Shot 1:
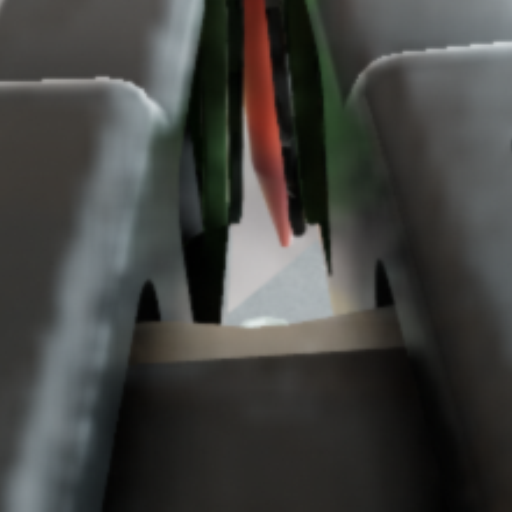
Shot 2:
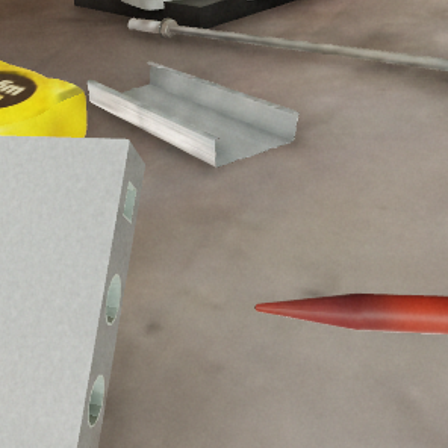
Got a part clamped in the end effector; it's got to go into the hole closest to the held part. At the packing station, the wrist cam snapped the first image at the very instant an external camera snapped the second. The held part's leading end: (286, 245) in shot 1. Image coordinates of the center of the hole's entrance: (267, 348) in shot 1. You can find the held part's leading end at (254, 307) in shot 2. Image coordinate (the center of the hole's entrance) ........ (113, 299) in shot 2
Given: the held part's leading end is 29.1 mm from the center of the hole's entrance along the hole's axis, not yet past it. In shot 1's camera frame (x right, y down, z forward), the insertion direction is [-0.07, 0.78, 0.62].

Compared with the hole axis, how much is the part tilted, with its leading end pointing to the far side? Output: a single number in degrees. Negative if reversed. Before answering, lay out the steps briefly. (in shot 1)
If it were straight, the part would be seen about 42° from end-on
It's seen about 39° from end-on
Its rear end leans 42 - 39 = 3° to the near side, so its leading end points to the far side
So: 3

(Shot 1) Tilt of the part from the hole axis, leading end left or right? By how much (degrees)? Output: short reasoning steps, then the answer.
Leading end at (286, 245)
30 mm back along its center line: (271, 86)
If it were straight, that would be at (308, 77)
The difference has a component of 35.3 px left
At about 8.32 px/mm, that's 35.3 / 8.32 = 4.2 mm
Its rear end leans asin(4.2 / 30) = 8° that way, so its leading end points right
So: 8 degrees right

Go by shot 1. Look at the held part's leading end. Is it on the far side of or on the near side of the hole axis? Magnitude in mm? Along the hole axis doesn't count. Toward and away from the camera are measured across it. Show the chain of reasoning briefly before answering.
Shot 1: leading end at (286, 245), hole at (267, 348)
Shot 2: leading end at (254, 307), hole at (113, 299)
Let g be the gap along the axis, d the offset away from shot 1's camera, and s the offset to the right in shot 1
s ≈ 0.7 mm
In shot 1 it looks 14.0 mm out along the axis: 0.6 g + 0.8 d = 14.0
In shot 2 it looks 27.5 mm out along the axis: 0.97 g + 0.13 d - 0.21 s = 27.5
Solving: g = 29.1 mm, d = -4.3 mm
So: 4.3 mm to the near side
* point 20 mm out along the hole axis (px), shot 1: (278, 264)
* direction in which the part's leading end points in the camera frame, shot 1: [0.08, 0.75, 0.66]
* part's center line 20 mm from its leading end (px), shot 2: (373, 312)
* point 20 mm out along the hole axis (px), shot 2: (205, 315)
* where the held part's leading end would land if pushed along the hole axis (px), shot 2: (112, 285)
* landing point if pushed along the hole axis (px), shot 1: (268, 371)

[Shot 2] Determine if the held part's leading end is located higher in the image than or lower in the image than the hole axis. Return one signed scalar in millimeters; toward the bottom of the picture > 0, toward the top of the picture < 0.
-3.4

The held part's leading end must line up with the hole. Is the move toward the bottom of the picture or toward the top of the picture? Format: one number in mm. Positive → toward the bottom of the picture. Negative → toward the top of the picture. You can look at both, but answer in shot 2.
3.4
